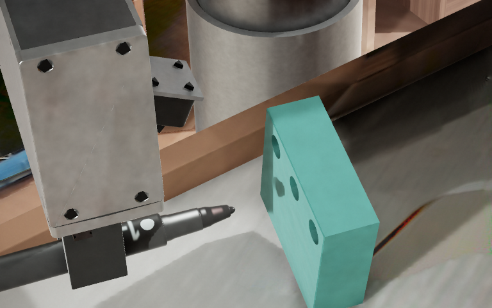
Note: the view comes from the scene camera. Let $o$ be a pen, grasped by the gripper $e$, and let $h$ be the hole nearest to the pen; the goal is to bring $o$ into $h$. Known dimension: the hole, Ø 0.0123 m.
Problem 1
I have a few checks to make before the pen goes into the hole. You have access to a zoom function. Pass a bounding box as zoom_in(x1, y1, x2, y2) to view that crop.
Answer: zoom_in(130, 110, 310, 290)
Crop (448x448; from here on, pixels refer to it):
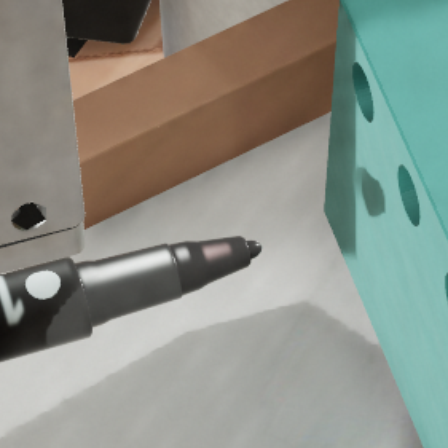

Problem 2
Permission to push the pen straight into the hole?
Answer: Not yet. Shift the pen 2.3 mm up in the image and 1.6 mm away from the camera. Then guide it straight in.

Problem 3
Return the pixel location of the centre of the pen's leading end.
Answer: [261, 246]

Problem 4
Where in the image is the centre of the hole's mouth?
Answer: [408, 195]

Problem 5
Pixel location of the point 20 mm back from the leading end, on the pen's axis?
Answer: [160, 274]

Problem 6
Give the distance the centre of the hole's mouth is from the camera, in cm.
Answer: 60.4 cm

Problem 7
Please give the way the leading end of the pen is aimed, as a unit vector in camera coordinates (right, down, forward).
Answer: [0.95, -0.25, 0.19]

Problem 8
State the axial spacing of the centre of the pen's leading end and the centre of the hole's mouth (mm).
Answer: 30.7

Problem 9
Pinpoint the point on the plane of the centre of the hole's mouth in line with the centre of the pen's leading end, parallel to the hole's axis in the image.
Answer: [413, 206]

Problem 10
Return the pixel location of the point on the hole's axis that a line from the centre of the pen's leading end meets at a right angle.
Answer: [257, 235]
